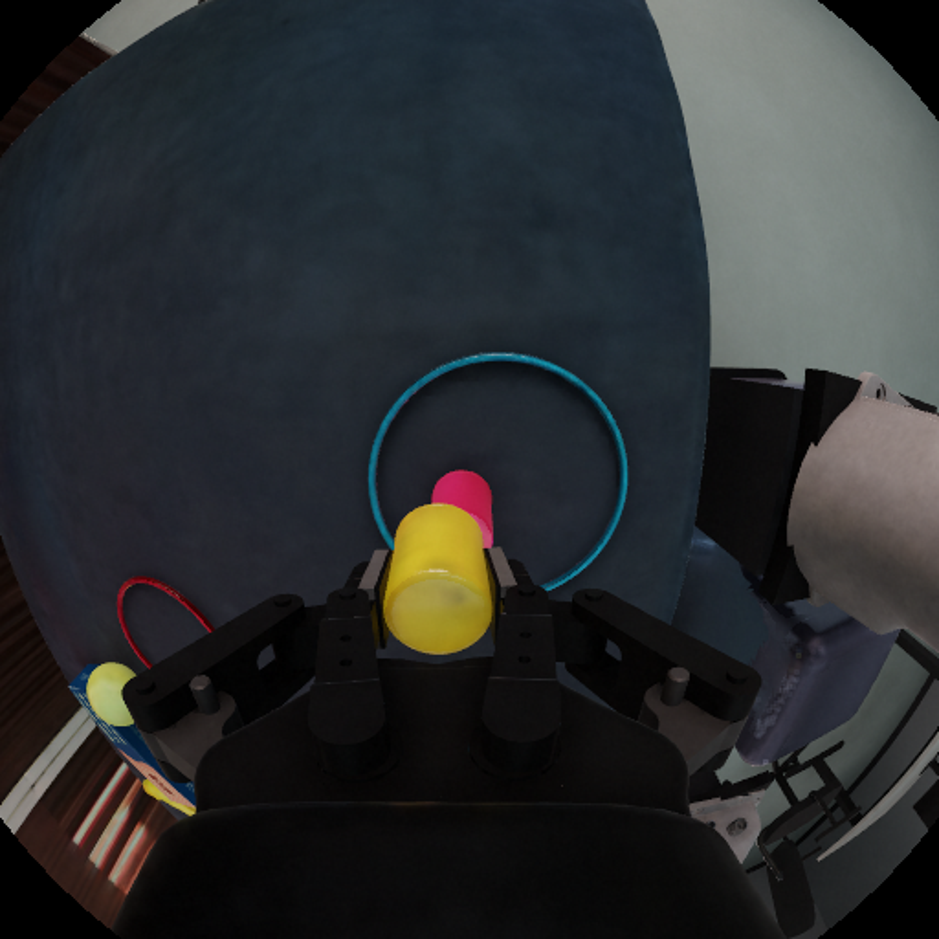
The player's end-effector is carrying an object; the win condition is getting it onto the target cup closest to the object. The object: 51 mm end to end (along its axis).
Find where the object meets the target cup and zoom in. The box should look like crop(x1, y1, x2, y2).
crop(330, 470, 520, 660)
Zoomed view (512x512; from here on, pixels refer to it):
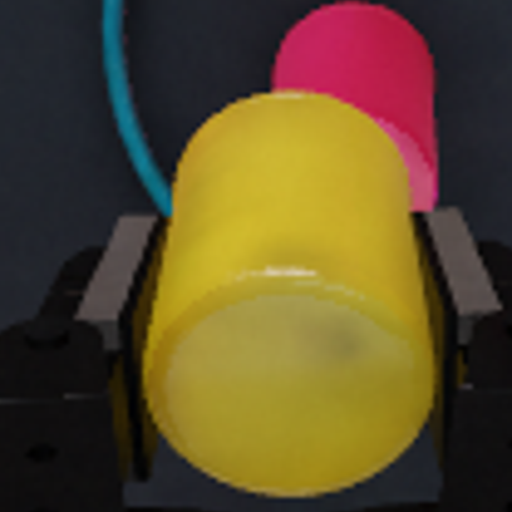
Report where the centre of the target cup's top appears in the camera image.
[348, 193]
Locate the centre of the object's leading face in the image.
[292, 200]
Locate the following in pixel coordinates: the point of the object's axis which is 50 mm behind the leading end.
[289, 390]
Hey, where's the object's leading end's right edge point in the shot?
[409, 209]
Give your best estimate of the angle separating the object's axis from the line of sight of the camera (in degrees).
26.5°
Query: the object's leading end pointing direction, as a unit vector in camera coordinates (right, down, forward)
[-0.06, -0.27, 0.96]
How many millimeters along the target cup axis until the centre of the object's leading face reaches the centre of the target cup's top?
2.6 mm
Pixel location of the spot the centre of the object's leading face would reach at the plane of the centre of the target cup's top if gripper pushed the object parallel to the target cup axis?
[293, 193]
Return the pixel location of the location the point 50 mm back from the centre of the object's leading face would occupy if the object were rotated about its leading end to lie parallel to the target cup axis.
[263, 387]
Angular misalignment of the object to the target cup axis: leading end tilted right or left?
Left
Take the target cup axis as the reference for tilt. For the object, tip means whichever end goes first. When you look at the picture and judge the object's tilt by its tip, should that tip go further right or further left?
The tip should go further right.
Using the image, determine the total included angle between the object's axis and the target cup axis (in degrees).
3.4°
